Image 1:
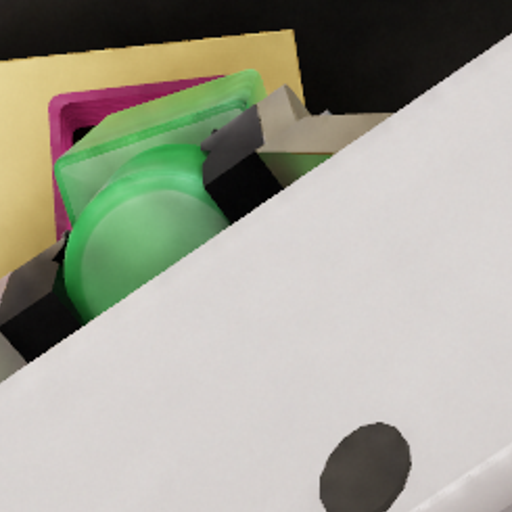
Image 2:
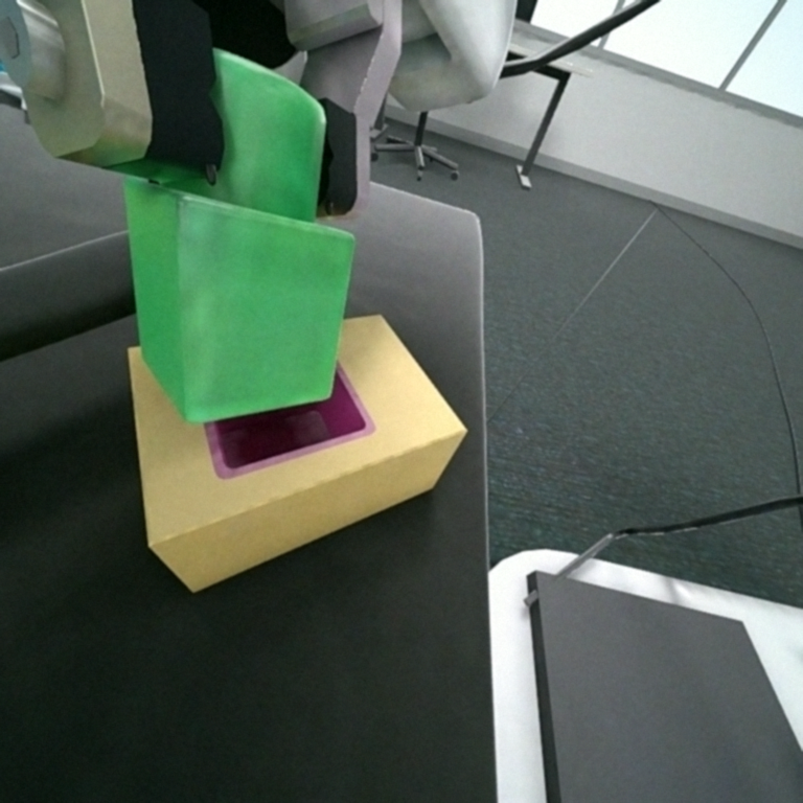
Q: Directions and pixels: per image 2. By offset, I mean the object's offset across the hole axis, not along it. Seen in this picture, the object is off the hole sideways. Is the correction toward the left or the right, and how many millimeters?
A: Toward the right, 9 mm
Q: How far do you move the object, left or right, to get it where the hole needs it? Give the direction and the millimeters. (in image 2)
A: 9 mm right
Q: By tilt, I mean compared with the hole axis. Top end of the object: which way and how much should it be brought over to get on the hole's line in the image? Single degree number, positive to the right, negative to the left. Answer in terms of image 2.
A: -9°
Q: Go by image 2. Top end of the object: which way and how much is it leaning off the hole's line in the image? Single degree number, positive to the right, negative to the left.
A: 9°
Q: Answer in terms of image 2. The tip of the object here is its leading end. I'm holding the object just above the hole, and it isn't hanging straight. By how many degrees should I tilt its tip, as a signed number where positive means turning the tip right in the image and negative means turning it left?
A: 9°
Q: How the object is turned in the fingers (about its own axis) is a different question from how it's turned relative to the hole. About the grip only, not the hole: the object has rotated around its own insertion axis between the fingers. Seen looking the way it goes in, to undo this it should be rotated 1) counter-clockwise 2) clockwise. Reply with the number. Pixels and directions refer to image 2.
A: 1
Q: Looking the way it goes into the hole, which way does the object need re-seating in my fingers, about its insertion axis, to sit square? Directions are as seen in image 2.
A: Counterclockwise
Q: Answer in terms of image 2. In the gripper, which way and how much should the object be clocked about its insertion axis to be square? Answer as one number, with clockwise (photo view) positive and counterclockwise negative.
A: -16°
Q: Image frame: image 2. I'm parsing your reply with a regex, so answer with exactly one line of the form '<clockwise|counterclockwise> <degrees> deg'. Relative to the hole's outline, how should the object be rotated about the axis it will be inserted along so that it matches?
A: clockwise 11 deg
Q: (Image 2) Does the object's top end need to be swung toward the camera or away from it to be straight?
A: The top end needs to be swung toward the camera.
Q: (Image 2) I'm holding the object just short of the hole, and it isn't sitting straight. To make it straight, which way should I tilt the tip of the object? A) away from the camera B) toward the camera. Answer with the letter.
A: A
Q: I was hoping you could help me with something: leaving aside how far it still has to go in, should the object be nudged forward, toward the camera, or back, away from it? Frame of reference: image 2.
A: back
